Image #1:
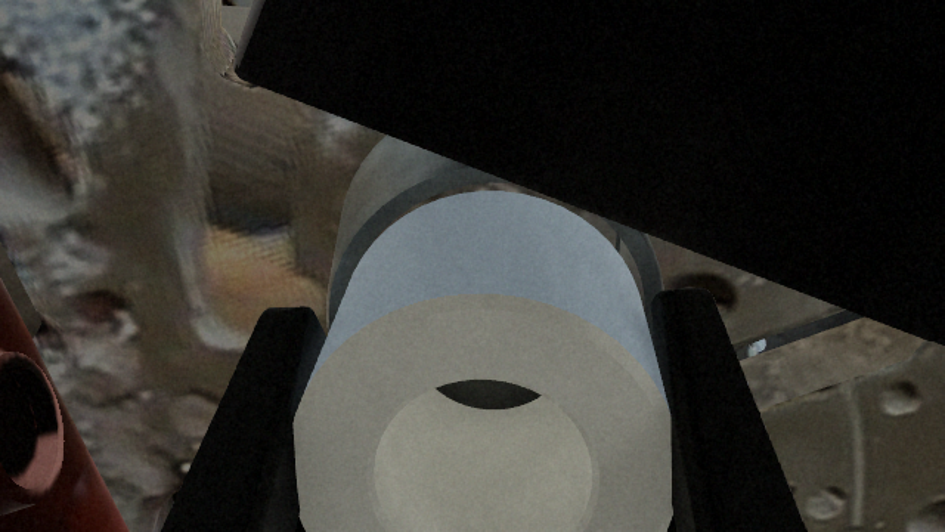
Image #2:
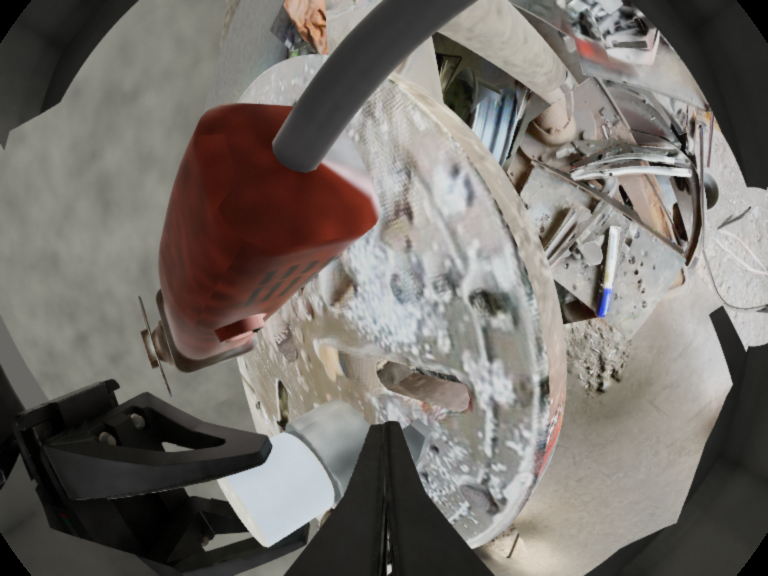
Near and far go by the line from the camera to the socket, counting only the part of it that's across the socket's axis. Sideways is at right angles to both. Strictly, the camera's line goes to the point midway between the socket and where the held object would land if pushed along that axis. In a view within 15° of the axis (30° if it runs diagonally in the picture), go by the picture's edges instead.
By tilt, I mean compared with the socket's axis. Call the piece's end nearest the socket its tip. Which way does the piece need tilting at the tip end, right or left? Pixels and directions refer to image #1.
Left
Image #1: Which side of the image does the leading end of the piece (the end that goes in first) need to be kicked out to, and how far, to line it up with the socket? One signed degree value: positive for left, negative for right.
4°
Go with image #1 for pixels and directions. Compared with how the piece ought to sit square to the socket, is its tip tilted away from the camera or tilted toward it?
Away from the camera
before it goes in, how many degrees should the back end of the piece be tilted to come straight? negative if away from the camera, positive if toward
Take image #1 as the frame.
-7°
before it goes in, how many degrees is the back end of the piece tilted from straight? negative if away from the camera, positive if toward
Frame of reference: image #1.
+7°
